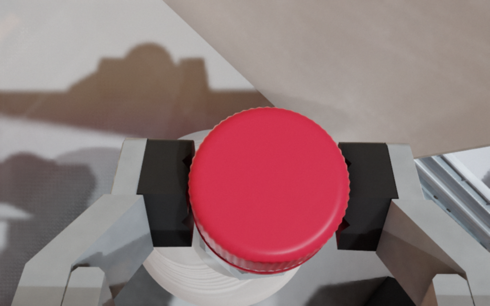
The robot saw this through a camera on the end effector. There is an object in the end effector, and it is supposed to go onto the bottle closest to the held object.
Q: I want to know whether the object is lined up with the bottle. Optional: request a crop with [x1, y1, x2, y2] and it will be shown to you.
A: [110, 46, 370, 306]
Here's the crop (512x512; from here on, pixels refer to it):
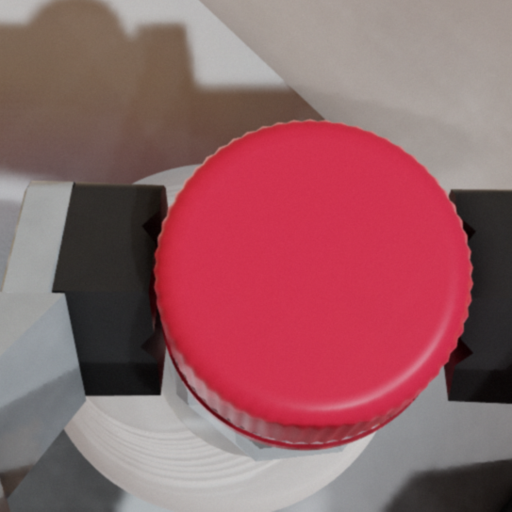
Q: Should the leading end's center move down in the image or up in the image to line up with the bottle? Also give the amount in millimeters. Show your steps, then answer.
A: Leading end at (302, 307), bottle at (289, 350)
Gap along the axis ≈ 4.3 mm
Pushed straight on, it lands at (296, 307)
Its miss has a component of 42.8 px up in the image
Scale that way ≈ 8.65 px/mm
Offset = 42.8 / 8.65 = 4.9 mm
Final answer: Down, 4.9 mm
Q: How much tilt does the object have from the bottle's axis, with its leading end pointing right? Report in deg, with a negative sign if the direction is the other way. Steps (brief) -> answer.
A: Leading end at (302, 307)
20 mm back along its center line: (314, 267)
If it were straight, that would be at (342, 307)
The difference has a component of 27.0 px left
At about 10.31 px/mm, that's 27.0 / 10.31 = 2.6 mm
Its rear end leans asin(2.6 / 20) = 7° that way, so its leading end points right
Final answer: 7
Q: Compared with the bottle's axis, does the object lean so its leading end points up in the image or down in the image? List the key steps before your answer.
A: Leading end at (302, 307)
20 mm back along its center line: (314, 267)
If it were straight, that would be at (342, 307)
The difference has a component of 39.3 px up in the image
At about 10.53 px/mm, that's 39.3 / 10.53 = 3.7 mm
Its rear end leans asin(3.7 / 20) = 11° that way, so its leading end points down in the image
Final answer: Down
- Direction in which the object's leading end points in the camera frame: [-0.02, 0.27, 0.96]
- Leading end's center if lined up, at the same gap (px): (296, 352)
